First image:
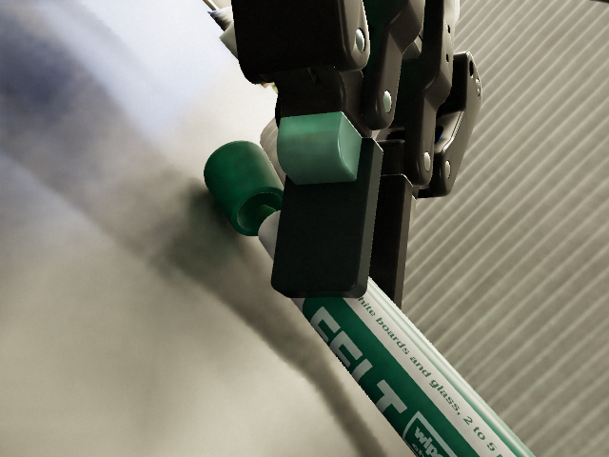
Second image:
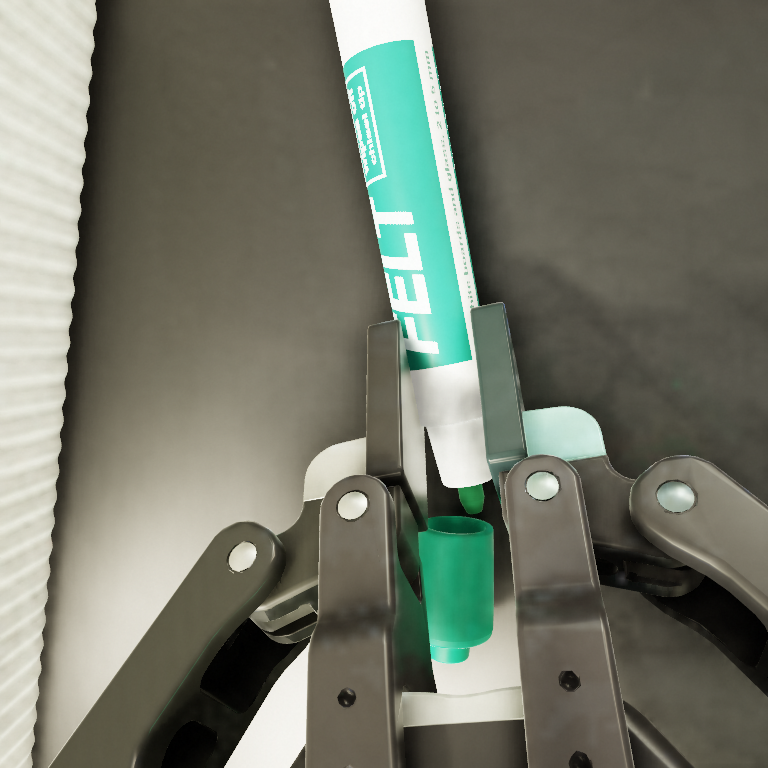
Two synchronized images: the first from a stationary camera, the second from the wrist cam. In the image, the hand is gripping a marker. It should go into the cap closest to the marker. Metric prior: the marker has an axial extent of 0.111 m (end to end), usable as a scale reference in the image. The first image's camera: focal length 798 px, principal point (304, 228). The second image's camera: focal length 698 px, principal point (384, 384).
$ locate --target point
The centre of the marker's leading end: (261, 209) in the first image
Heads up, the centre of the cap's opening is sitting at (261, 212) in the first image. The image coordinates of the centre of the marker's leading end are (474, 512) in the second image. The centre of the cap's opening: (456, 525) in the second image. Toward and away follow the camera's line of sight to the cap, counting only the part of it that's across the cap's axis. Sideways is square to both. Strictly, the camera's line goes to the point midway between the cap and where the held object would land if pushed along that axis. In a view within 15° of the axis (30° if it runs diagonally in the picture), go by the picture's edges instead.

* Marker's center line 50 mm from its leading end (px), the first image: (377, 344)
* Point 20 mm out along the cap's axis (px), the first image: (289, 257)
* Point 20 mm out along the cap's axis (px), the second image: (461, 433)
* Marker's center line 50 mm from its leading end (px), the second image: (430, 279)
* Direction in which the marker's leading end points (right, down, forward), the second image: [0.20, 0.98, 0.09]
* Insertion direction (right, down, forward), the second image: [-0.04, 1.00, 0.07]
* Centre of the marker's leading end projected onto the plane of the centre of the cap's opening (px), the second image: (474, 528)
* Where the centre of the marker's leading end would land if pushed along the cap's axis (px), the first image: (256, 201)
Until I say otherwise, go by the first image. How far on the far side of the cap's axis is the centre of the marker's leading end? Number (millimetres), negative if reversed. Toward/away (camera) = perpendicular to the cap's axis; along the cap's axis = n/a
-4.1
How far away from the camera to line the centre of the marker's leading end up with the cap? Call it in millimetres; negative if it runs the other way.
+4.1
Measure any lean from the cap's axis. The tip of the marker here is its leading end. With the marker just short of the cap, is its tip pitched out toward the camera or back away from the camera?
Out toward the camera
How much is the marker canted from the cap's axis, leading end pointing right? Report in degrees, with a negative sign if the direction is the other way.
-6
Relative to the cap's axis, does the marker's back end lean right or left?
Right
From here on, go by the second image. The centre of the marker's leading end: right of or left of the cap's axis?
Right
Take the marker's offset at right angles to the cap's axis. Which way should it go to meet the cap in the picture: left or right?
Left
